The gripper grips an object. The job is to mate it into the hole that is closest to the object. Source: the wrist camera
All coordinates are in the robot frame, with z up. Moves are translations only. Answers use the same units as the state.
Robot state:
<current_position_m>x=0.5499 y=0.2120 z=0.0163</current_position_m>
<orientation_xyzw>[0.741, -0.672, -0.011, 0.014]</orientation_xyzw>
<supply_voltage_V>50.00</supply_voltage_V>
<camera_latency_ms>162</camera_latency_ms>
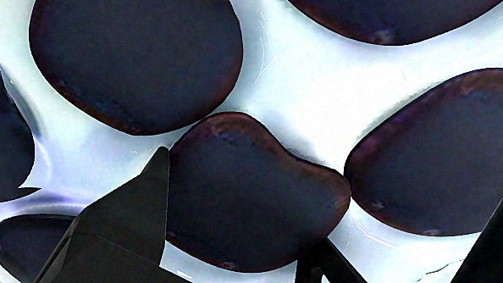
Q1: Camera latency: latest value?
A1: 162 ms
